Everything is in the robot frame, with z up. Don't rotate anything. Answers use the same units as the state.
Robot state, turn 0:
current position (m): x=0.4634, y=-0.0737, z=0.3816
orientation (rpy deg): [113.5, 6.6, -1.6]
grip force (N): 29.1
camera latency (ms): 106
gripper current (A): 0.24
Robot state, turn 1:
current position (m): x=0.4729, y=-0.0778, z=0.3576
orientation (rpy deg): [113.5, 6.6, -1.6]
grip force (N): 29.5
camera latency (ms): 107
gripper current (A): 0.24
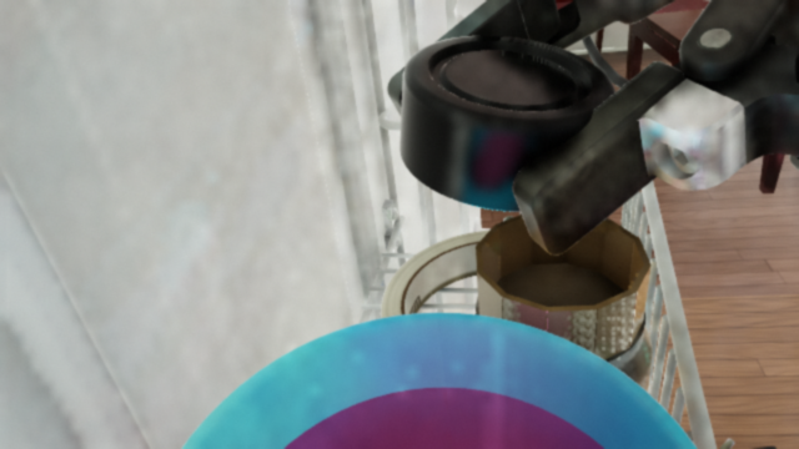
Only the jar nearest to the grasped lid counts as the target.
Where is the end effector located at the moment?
x=0.4729, y=-0.0778, z=0.3576

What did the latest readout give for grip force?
29.5 N

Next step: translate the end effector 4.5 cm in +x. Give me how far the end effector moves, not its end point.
x=0.0450, y=0.0000, z=0.0000

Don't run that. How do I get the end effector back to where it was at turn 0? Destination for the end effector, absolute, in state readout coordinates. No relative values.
x=0.4634, y=-0.0737, z=0.3816
